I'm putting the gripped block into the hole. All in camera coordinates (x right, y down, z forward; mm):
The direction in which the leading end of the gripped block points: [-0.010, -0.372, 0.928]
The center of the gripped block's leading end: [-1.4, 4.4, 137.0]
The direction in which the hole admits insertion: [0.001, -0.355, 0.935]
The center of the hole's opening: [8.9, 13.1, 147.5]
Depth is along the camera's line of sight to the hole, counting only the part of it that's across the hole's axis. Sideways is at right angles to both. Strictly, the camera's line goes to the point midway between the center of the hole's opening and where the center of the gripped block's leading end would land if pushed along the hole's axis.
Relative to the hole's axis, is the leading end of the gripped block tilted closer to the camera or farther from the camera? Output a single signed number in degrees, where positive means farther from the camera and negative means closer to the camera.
-1.1
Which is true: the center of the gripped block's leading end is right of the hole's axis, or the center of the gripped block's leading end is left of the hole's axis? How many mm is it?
9.5 mm left
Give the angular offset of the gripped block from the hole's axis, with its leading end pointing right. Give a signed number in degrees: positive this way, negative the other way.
-0.6
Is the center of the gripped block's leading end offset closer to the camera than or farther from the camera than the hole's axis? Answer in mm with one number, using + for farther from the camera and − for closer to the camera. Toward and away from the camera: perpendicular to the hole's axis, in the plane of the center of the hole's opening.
-12.5
